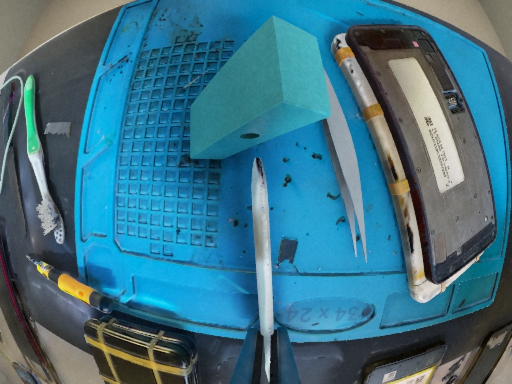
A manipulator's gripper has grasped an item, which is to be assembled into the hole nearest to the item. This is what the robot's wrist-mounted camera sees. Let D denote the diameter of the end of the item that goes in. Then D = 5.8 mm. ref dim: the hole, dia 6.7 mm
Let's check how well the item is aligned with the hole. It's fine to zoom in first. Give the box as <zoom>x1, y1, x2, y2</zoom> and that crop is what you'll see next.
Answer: <zoom>190, 130, 320, 260</zoom>
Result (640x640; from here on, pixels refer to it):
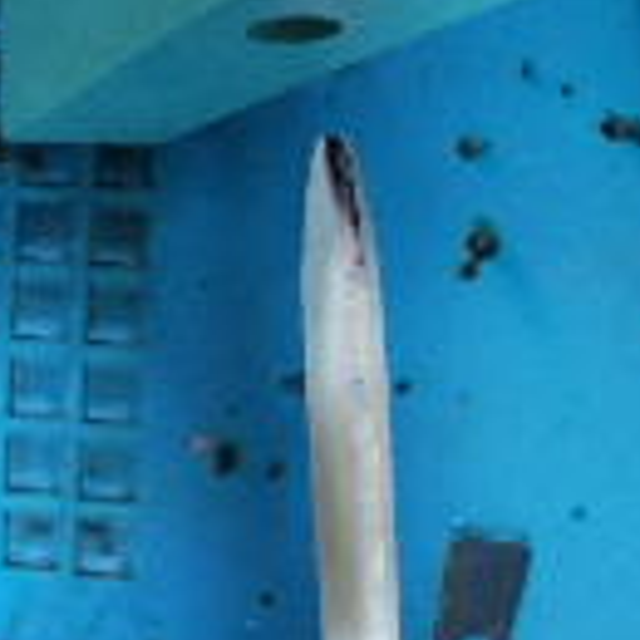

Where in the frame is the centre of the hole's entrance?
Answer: (294, 30)

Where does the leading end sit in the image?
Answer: (332, 135)

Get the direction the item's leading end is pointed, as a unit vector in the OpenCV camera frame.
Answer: [-0.06, -0.99, -0.10]

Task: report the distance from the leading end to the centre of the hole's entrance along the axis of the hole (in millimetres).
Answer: 5.9 mm

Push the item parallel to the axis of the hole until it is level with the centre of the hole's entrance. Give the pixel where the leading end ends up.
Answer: (327, 60)

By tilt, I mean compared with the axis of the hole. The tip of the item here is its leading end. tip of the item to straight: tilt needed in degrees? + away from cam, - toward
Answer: +7.1°

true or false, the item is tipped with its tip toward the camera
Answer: true

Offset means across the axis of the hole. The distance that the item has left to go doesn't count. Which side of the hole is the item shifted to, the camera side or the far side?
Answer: The far side, 8.8 mm.

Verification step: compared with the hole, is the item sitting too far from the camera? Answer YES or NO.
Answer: YES
